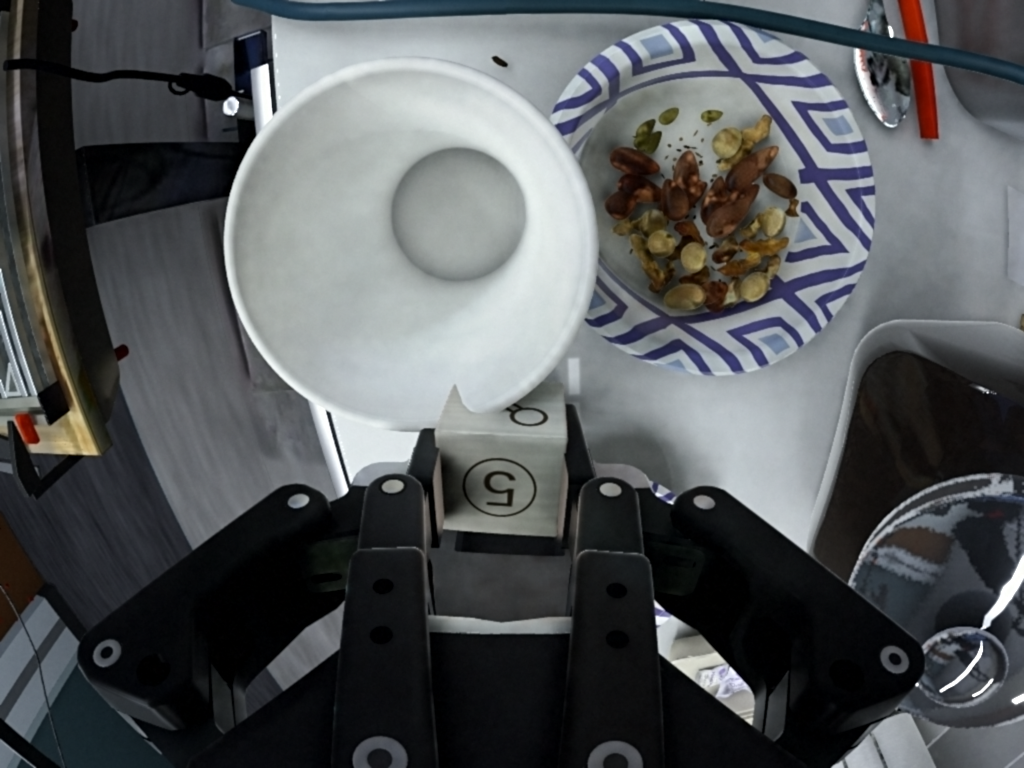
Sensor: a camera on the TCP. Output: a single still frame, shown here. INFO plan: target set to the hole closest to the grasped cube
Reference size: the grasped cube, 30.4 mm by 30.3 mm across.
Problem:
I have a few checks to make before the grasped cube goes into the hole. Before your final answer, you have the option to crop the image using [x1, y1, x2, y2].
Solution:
[390, 390, 650, 650]
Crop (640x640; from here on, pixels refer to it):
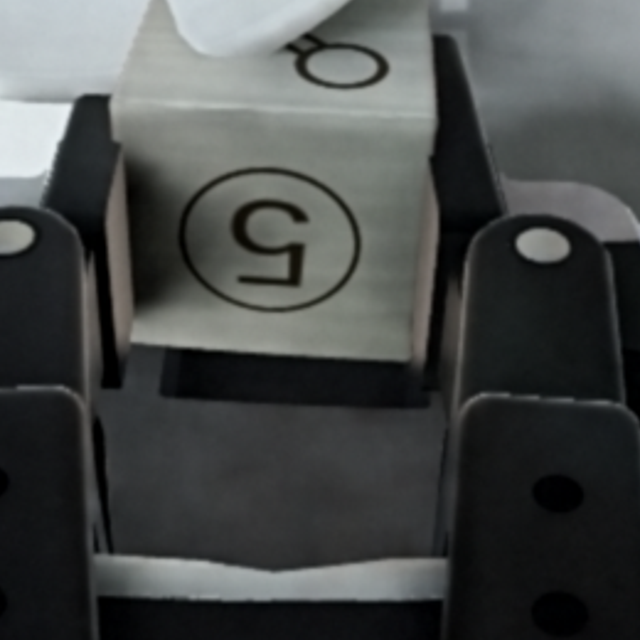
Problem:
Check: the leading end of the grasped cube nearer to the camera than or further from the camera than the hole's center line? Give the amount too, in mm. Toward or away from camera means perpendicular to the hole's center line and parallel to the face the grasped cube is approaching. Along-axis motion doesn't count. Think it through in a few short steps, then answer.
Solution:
Leading end at [278, 267], hole at [296, 317]
Gap along the axis ≈ 13.8 mm
Pushed straight in, it lands at [274, 355]
Its miss has a component of 38.8 px nearer to the camera
Scale that way ≈ 5.28 px/mm
Offset = 38.8 / 5.28 = 7.3 mm
Answer: nearer, 7.3 mm
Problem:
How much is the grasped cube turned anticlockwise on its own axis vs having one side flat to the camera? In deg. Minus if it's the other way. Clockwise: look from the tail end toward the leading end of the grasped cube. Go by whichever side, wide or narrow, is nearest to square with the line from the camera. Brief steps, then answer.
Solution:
Across its leading end, its midline runs from [148, 257] to [411, 274]
Square to the camera, that would run from [146, 263] to [410, 269]
So it's rolled about 4° clockwise
Answer: -4
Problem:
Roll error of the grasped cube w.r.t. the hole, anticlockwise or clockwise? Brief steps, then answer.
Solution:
Across its leading end, its midline runs from [148, 257] to [411, 274]
Matched to the hole, that would run from [147, 261] to [410, 270]
So it's rolled about 3° clockwise
Answer: clockwise
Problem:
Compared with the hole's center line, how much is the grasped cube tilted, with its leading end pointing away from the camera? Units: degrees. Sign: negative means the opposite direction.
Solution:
1
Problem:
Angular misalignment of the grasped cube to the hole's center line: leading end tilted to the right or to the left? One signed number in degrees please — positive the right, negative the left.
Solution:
1
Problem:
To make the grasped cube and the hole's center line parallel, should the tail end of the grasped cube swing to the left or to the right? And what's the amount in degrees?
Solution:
right, 1°
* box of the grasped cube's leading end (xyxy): [124, 184, 412, 364]
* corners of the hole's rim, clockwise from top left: [183, 236], [414, 247], [431, 409], [157, 397]
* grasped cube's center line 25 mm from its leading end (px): [283, 79]
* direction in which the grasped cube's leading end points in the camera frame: [-0.03, 0.90, 0.43]
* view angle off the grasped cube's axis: 51°
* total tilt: 1°
